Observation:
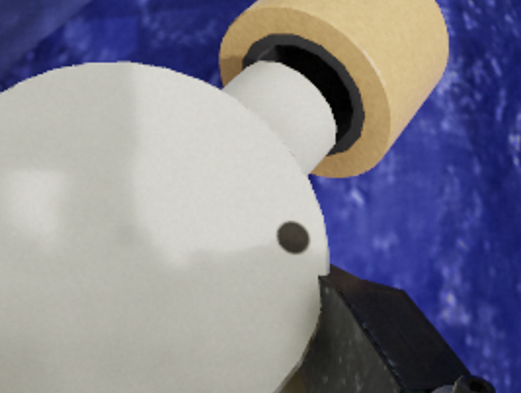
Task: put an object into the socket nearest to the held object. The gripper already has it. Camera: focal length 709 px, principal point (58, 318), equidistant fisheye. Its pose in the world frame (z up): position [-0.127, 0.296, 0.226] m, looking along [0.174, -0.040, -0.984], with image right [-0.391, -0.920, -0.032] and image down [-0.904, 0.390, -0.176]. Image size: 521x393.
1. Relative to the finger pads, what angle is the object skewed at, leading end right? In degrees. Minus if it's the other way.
44
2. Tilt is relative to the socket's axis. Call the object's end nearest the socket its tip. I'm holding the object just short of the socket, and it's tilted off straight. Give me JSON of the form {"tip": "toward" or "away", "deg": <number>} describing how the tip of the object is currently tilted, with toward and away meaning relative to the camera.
{"tip": "toward", "deg": 7}
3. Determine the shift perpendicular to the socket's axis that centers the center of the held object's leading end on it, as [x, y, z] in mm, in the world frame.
[0.0, 0.4, -1.6]
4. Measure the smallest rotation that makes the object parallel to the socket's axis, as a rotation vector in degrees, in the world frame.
[6, 2, 2]
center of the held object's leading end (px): (288, 109)
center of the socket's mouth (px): (301, 96)
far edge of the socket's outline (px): (274, 124)
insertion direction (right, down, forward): [0.67, -0.67, 0.32]
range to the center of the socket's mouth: 16.0 cm
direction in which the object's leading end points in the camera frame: [0.70, -0.68, 0.20]
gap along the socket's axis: 7.0 mm
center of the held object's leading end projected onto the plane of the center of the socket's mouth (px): (304, 92)
